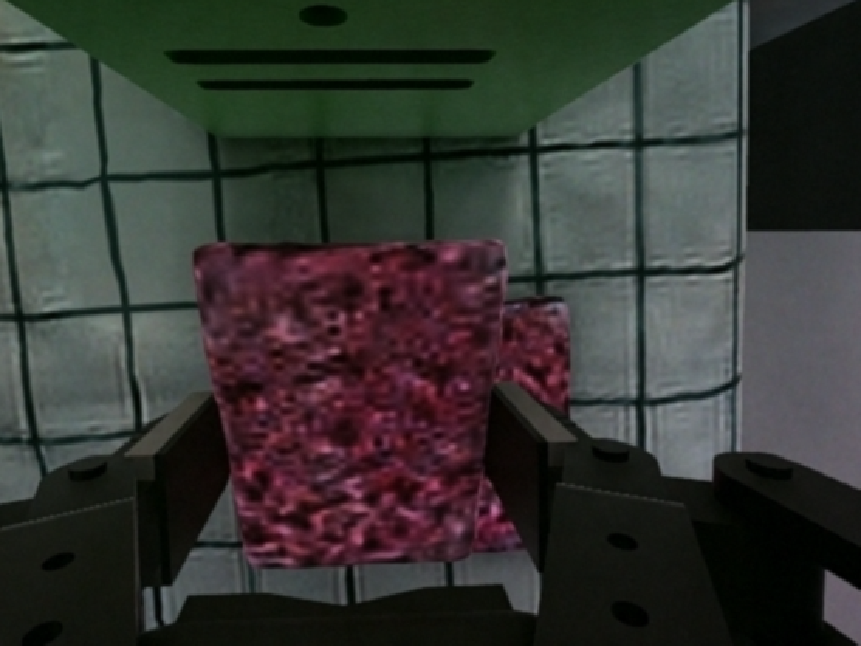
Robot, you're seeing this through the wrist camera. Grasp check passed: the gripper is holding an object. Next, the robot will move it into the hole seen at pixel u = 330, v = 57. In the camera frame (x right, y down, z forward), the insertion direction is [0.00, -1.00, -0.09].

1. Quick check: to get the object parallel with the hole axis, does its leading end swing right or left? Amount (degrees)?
right, 2°

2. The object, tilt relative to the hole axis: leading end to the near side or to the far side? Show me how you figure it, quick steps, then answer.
If it were straight, the object would be seen about 91° from end-on
It's seen about 112° from end-on
Its tail end leans 112 - 91 = 21° to the far side, so its leading end points to the near side
=> near side

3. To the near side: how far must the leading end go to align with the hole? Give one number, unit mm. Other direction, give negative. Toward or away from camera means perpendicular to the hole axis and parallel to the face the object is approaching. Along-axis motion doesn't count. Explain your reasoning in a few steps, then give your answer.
Leading end at (348, 240), hole at (330, 57)
Gap along the axis ≈ 35.7 mm
Pushed straight in, it lands at (347, 45)
Its miss has a component of 11.6 px to the near side
Scale that way ≈ 1.95 px/mm
Offset = 11.6 / 1.95 = 5.9 mm
=> -5.9
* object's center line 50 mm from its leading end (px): (354, 439)
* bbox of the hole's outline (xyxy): [164, 49, 496, 64]
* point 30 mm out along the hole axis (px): (332, 211)
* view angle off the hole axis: 71°
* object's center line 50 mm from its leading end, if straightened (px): (350, 493)
